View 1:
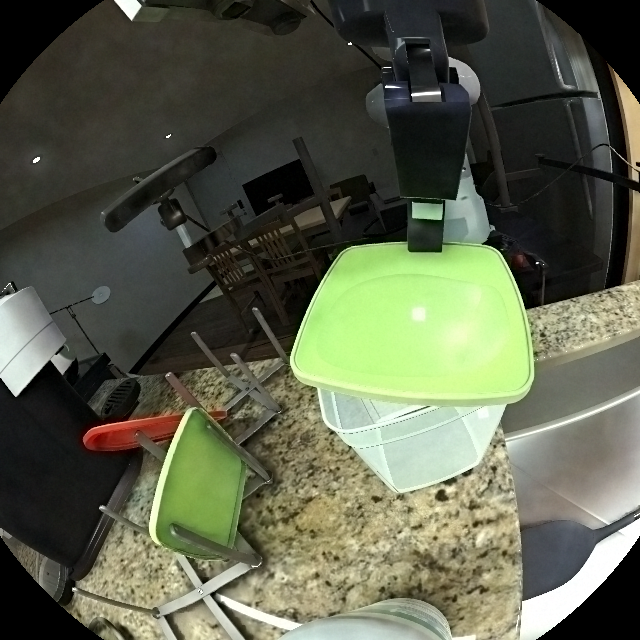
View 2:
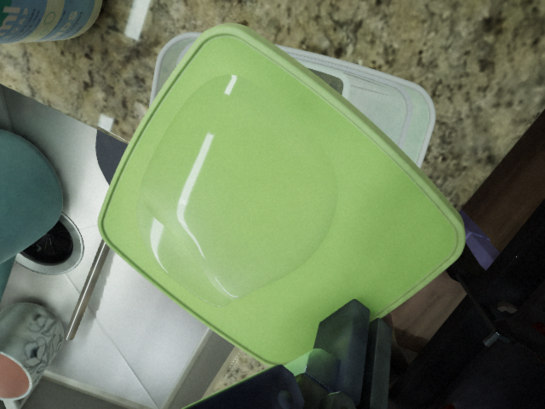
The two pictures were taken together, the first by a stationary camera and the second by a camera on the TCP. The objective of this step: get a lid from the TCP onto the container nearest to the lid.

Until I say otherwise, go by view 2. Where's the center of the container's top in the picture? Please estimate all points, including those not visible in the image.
(274, 192)

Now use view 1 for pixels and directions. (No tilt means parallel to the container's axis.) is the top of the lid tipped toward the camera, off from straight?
yes

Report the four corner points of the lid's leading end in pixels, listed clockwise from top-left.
(340, 250), (500, 251), (541, 412), (277, 386)

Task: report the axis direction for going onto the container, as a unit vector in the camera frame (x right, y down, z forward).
[0.37, 0.79, 0.49]

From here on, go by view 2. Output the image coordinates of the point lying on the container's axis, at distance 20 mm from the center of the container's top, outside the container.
(272, 215)

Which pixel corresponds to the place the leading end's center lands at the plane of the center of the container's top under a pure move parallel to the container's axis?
(262, 208)

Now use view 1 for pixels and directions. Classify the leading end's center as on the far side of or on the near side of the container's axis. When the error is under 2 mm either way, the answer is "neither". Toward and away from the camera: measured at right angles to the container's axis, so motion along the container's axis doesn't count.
neither

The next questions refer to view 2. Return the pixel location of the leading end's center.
(259, 228)

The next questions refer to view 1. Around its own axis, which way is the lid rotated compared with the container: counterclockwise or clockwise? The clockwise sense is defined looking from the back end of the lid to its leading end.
clockwise

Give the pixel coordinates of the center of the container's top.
(405, 331)

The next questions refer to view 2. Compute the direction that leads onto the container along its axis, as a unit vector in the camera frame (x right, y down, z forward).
[0.04, -0.43, 0.90]

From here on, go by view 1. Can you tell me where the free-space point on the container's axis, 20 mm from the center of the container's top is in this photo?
(397, 301)

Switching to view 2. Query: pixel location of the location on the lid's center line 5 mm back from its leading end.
(255, 235)

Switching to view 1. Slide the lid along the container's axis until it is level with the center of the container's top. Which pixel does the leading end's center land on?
(421, 329)

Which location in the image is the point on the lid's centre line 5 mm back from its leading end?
(416, 297)

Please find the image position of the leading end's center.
(416, 305)

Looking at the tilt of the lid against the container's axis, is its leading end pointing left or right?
left

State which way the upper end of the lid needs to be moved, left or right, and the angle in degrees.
Left, 8 degrees
